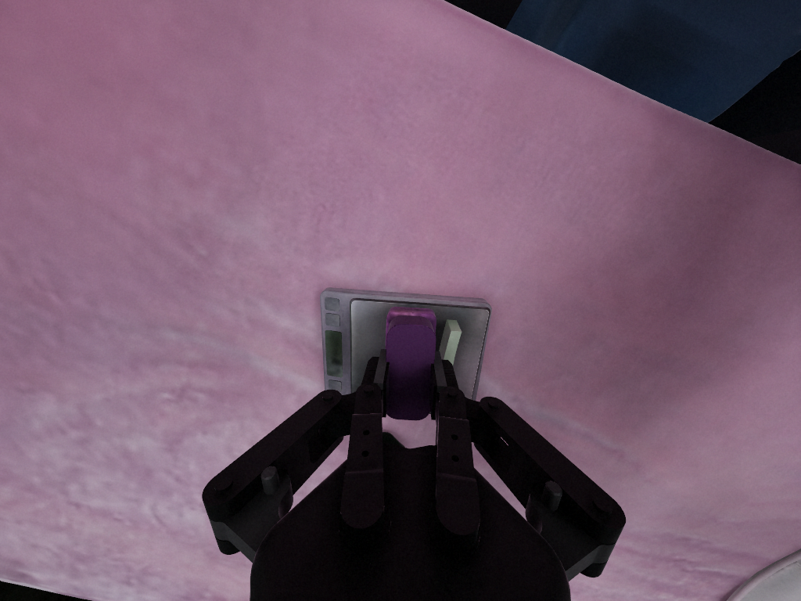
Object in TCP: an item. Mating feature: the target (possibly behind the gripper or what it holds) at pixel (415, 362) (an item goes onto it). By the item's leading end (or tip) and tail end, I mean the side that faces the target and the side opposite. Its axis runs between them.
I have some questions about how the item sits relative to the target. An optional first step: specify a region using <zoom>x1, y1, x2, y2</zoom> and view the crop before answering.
<zoom>300, 210, 560, 470</zoom>
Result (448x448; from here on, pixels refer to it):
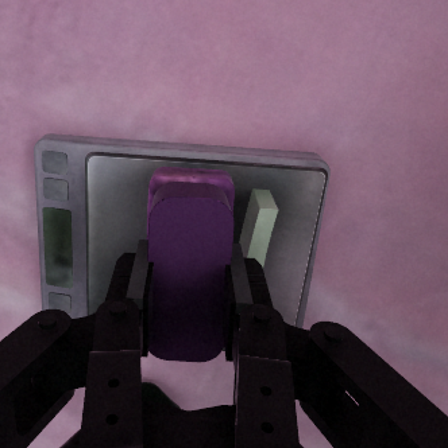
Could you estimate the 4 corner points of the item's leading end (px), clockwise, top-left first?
(153, 165), (231, 169), (221, 310), (147, 306)
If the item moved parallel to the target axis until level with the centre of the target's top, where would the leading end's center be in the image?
(187, 231)
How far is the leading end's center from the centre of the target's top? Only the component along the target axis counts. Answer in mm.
7.8 mm
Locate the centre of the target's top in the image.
(198, 263)
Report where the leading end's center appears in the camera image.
(188, 240)
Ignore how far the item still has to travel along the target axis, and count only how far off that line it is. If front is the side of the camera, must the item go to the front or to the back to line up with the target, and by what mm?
To the back, 16.6 mm.
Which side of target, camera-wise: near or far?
Near.
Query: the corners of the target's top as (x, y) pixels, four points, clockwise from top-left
(84, 152), (330, 167), (295, 356), (85, 345)
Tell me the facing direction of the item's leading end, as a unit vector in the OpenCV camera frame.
[0.03, -0.18, 0.98]
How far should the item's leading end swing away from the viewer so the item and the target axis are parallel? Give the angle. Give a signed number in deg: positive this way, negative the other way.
-9
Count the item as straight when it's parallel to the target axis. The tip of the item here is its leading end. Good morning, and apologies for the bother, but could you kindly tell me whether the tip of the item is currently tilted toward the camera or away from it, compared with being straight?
Away
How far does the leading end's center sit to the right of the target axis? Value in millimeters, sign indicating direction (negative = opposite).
-3.9
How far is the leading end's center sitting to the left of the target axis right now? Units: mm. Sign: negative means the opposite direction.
3.9
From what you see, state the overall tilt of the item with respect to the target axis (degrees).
9
